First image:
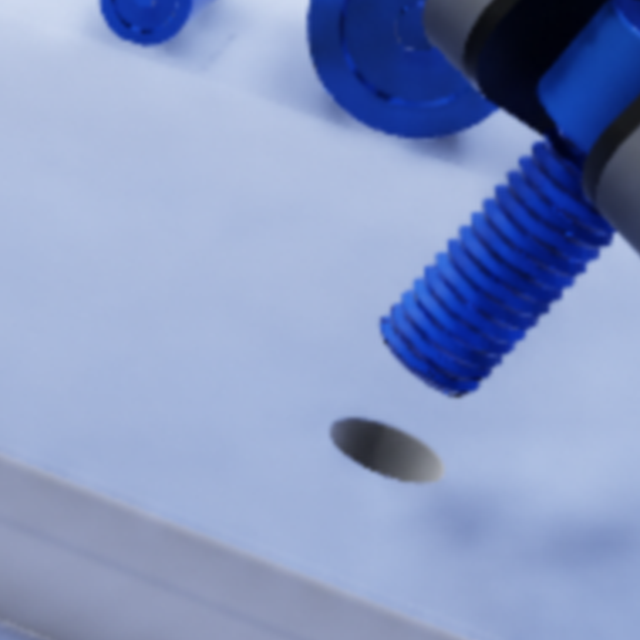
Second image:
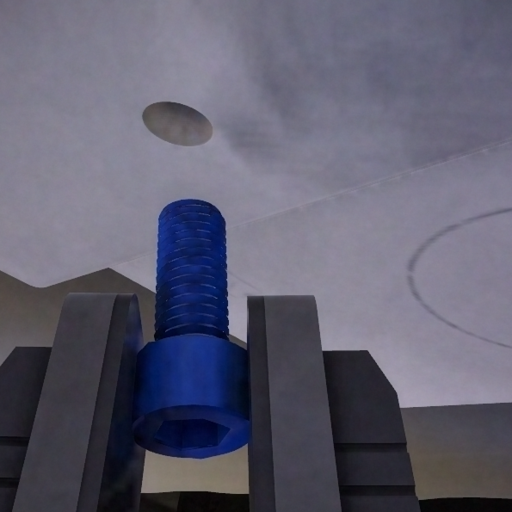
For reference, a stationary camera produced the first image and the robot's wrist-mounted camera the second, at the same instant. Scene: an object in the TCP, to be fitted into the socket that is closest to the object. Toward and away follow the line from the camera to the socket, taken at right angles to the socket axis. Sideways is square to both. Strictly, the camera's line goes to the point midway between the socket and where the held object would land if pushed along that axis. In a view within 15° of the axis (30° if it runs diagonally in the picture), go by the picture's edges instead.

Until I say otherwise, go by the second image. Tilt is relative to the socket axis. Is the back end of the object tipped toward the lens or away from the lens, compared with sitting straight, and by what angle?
Toward the lens, 14°

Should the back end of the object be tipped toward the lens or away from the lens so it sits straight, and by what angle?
Away from the lens, 14°

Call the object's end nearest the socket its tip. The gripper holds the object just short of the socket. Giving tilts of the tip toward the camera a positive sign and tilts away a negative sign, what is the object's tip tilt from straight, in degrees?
-14°

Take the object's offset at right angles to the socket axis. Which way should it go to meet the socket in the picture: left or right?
Left

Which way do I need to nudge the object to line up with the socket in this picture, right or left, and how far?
Left, 5.1 mm

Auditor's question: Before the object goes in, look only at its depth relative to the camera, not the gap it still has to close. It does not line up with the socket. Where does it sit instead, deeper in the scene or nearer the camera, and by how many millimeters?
Deeper in the scene, 3.5 mm

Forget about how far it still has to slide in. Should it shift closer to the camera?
Yes

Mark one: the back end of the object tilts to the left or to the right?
right

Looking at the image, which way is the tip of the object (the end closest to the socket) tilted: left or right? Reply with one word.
left
